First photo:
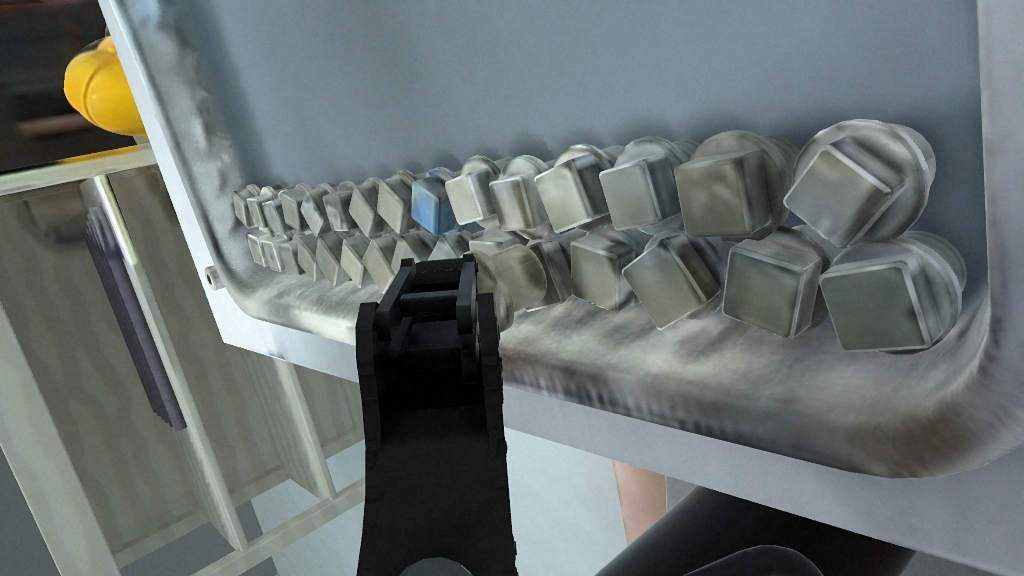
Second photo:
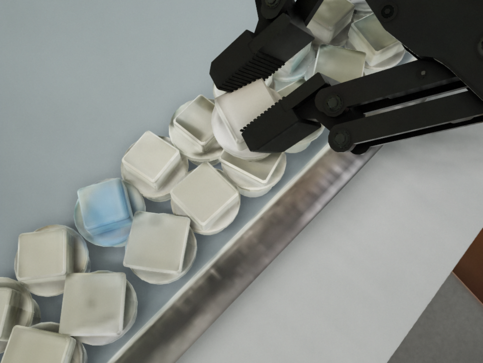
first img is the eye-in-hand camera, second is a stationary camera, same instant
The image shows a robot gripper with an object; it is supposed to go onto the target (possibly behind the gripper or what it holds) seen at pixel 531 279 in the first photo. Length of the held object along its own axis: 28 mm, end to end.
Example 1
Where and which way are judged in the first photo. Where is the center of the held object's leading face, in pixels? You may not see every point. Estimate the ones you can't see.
[530, 271]

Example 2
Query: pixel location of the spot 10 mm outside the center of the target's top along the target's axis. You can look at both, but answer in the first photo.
[508, 289]

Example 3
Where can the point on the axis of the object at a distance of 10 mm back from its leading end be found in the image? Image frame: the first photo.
[504, 282]

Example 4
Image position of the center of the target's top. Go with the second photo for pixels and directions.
[254, 149]

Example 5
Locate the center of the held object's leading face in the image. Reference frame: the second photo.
[252, 137]

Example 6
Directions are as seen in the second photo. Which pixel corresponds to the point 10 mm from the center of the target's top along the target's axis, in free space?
[255, 136]

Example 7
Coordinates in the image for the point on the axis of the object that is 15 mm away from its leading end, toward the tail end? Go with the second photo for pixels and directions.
[250, 123]

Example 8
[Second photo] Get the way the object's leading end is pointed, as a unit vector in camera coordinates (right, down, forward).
[0.06, 0.23, 0.97]

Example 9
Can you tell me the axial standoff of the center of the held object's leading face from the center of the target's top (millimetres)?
2

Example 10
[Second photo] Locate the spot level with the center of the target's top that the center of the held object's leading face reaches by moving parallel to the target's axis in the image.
[252, 139]

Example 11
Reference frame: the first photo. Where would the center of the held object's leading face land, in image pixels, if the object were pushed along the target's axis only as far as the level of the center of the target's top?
[534, 269]

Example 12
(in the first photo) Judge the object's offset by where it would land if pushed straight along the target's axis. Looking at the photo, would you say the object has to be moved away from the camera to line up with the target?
Yes

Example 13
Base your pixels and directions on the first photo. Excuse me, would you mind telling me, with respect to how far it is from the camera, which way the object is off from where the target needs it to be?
Too near the camera

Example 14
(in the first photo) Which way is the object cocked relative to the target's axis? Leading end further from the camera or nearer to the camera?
nearer

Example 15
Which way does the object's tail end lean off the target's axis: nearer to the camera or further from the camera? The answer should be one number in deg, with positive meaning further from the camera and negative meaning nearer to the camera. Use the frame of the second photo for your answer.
-9.2

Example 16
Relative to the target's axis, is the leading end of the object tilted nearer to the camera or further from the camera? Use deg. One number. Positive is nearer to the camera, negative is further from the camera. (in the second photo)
-9.2

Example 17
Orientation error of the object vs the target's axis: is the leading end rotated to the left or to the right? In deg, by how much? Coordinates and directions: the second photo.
3.1° right

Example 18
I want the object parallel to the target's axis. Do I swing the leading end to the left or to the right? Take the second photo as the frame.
left
